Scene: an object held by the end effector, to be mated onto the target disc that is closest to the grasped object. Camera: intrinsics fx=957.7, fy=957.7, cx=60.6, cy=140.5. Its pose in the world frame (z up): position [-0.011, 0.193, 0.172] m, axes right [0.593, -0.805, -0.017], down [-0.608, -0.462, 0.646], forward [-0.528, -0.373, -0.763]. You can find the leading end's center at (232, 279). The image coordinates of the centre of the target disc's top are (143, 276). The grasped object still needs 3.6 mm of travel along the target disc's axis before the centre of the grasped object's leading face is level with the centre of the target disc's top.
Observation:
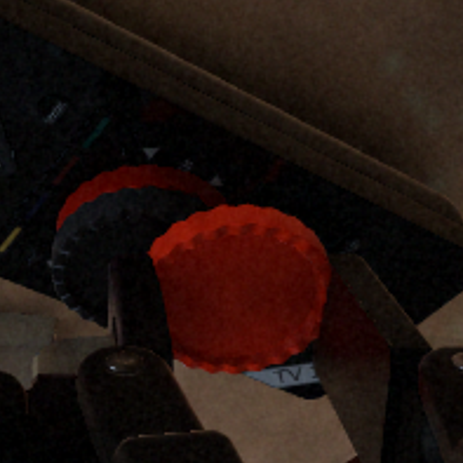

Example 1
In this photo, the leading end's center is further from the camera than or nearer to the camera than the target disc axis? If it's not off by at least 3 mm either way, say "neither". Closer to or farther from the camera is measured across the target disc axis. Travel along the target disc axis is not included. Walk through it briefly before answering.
Leading end at (232, 279), target disc at (143, 276)
Gap along the axis ≈ 3.6 mm
Pushed straight on, it lands at (229, 264)
Its miss has a component of 3.7 px nearer to the camera
Scale that way ≈ 3.8 px/mm
Offset = 3.7 / 3.8 = 1.0 mm
So: neither
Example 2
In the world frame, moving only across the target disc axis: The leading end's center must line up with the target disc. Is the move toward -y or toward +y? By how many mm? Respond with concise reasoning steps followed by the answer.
Move to the right ≈ -15.3 mm, along [0.71, -0.70, 0.00]
Move further from the camera ≈ 1.0 mm, along [-0.70, -0.71, 0.00]
y: -15.3 × -0.7 + 1.0 × -0.71 = 10.0 mm
So: +y, 10.0 mm
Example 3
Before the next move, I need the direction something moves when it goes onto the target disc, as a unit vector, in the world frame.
[0.00, 0.00, -1.00]
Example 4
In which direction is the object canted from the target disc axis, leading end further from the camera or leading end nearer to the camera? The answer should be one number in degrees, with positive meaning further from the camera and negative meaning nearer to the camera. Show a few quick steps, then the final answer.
If it were straight, the object would be seen about 49° from end-on
It's seen about 41° from end-on
Its rear end leans 49 - 41 = 8° nearer to the camera, so its leading end points further from the camera
So: 8
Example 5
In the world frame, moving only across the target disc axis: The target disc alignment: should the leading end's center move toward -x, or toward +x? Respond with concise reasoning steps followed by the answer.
Move to the right ≈ -15.3 mm, along [0.71, -0.70, 0.00]
Move further from the camera ≈ 1.0 mm, along [-0.70, -0.71, 0.00]
x: -15.3 × 0.71 + 1.0 × -0.7 = -11.6 mm
So: -x
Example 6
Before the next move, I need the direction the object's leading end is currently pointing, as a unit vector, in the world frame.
[-0.13, -0.07, -0.99]
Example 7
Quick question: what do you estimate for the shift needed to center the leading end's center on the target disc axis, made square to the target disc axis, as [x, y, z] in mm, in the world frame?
[-11.6, 10.0, 0.0]
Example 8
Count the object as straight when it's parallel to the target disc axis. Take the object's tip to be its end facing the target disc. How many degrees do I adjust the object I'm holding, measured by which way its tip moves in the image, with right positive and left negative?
2°
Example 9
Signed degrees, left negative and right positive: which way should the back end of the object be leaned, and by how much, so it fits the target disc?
-2°
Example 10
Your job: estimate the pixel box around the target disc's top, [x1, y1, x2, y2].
[51, 210, 237, 334]
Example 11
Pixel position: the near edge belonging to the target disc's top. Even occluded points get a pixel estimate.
(133, 210)
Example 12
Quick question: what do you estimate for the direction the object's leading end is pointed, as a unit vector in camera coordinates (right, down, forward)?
[0.00, -0.53, 0.85]
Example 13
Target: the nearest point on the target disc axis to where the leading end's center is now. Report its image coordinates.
(144, 291)
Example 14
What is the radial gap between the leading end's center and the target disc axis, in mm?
15.3 mm
